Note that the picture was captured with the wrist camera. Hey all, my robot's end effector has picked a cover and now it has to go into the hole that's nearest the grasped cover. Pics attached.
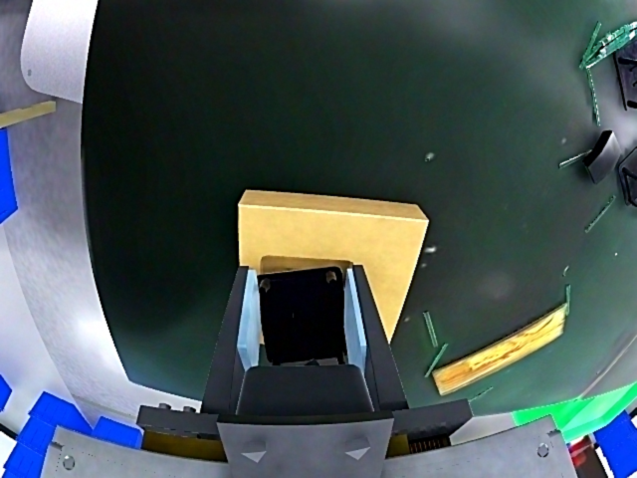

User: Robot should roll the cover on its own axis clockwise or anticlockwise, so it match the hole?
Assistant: clockwise
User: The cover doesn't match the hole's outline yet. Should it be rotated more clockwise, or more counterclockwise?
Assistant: It should be rotated more clockwise.
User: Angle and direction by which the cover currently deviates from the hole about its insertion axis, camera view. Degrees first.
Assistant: 11° counterclockwise
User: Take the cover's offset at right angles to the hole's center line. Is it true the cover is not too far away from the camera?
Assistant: No
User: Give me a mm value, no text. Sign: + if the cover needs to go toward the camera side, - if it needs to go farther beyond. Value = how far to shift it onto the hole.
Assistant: 1.8
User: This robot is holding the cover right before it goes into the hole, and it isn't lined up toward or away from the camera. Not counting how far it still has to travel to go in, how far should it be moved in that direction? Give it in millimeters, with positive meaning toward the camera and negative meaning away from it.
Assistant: +1.8 mm
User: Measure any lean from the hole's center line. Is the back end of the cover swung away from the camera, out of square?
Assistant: No
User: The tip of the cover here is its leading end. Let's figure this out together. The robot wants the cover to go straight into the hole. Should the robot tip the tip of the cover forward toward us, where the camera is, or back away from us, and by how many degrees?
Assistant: Forward toward us, 25 degrees.
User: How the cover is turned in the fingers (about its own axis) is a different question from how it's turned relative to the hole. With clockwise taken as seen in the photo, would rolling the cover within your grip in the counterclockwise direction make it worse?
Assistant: Yes
